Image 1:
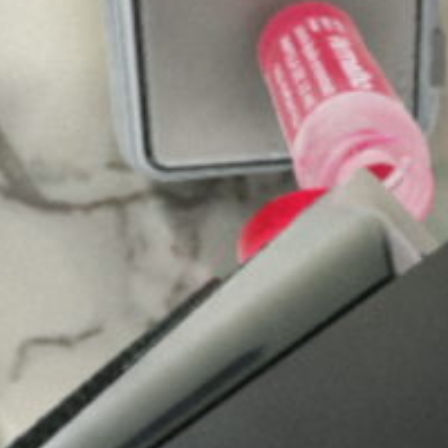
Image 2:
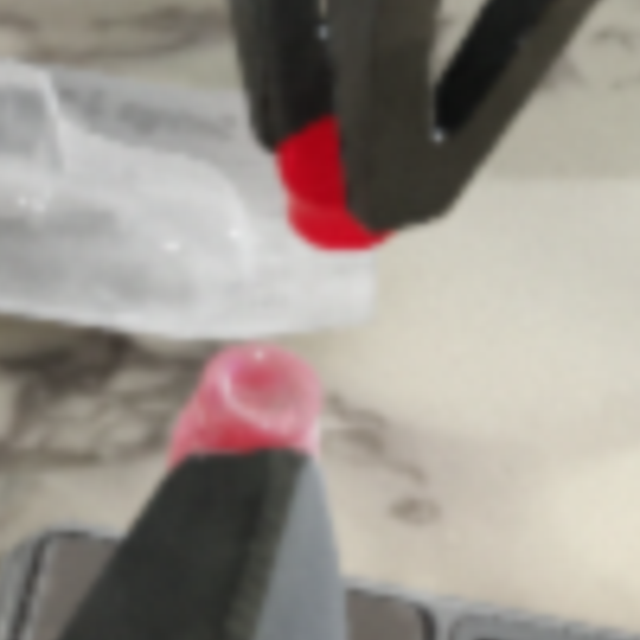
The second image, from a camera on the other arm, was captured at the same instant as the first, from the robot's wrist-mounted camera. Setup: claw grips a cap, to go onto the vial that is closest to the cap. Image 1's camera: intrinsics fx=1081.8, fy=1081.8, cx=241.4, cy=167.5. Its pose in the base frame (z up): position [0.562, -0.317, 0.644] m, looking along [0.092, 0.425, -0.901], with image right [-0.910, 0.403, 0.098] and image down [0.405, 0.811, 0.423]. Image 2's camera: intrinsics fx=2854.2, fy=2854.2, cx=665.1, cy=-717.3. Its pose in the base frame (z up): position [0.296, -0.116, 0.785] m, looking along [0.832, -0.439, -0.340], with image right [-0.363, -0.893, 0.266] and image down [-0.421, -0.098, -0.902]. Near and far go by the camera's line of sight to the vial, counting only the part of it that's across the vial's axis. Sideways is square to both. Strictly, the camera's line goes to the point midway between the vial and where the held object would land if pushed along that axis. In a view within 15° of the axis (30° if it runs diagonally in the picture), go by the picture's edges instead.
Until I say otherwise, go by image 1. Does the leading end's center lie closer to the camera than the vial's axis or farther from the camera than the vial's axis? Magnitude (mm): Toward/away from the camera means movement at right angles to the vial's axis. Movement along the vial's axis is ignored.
closer, 9.1 mm
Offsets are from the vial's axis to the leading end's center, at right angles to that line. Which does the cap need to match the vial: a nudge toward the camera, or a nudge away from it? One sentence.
It needs a nudge away from the camera.
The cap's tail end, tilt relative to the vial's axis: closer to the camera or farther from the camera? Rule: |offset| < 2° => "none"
farther
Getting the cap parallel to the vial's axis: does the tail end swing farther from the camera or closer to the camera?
closer
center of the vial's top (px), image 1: (377, 197)
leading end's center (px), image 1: (307, 241)
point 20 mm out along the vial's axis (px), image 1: (414, 274)
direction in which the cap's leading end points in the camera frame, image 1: [-0.15, -0.62, 0.77]
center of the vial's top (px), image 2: (263, 384)
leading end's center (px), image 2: (348, 209)
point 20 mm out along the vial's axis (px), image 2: (298, 262)
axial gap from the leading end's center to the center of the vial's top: 19.5 mm
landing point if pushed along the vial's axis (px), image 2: (314, 325)
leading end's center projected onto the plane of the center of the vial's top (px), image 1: (284, 168)
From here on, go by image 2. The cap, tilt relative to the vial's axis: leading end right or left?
right
